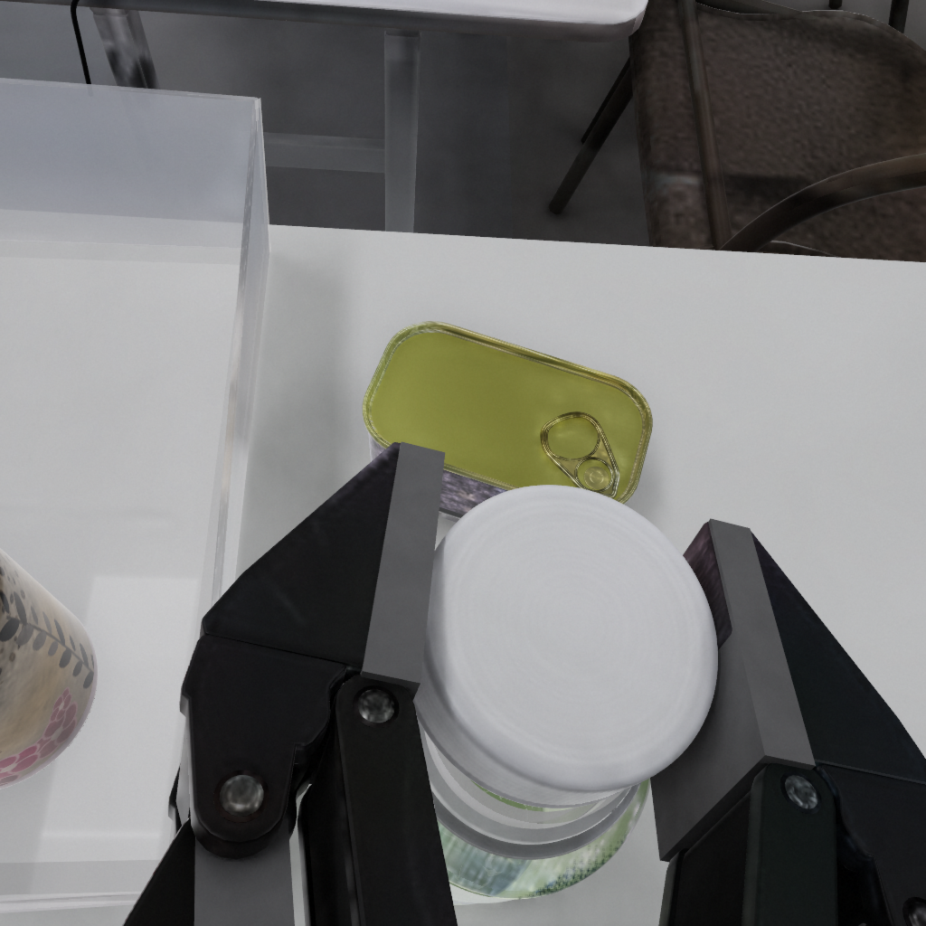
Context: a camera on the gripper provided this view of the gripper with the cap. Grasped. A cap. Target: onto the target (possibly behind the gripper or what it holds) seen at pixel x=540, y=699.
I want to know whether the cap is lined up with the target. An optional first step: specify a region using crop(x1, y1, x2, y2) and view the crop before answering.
crop(300, 420, 760, 880)
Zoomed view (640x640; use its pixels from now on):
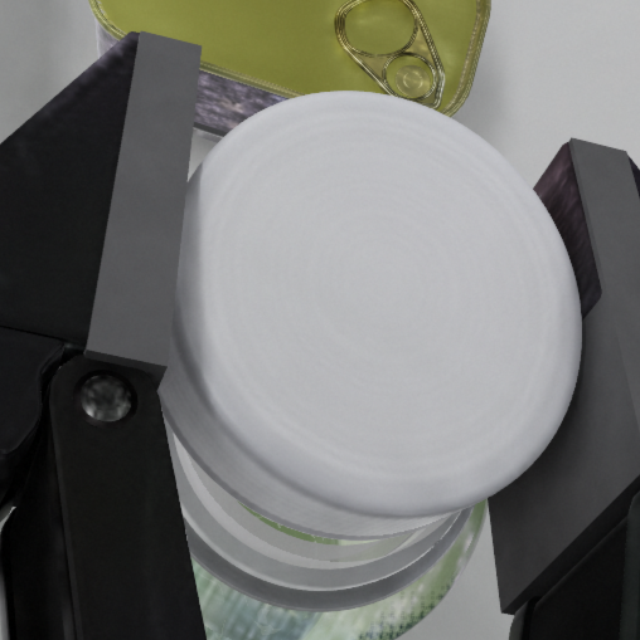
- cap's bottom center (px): (340, 321)
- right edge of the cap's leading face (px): (529, 334)
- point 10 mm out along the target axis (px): (350, 369)
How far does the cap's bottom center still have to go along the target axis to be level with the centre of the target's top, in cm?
Unclear from nearly end-on: probably 0.80 to 2.20 cm. A look from the side would help.
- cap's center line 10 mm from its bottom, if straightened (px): (359, 292)
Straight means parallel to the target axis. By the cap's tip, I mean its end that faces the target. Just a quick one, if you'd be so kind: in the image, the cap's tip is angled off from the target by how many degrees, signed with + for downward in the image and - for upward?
+2°
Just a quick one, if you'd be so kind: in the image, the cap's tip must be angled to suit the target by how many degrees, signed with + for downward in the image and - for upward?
-2°
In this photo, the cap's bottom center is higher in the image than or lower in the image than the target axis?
higher
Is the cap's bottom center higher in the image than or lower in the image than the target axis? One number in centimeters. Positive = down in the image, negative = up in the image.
-0.25
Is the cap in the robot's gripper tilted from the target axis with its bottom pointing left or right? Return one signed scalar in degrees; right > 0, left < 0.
-9
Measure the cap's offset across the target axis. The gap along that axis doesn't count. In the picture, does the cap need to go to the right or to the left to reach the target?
It needs to go to the right.
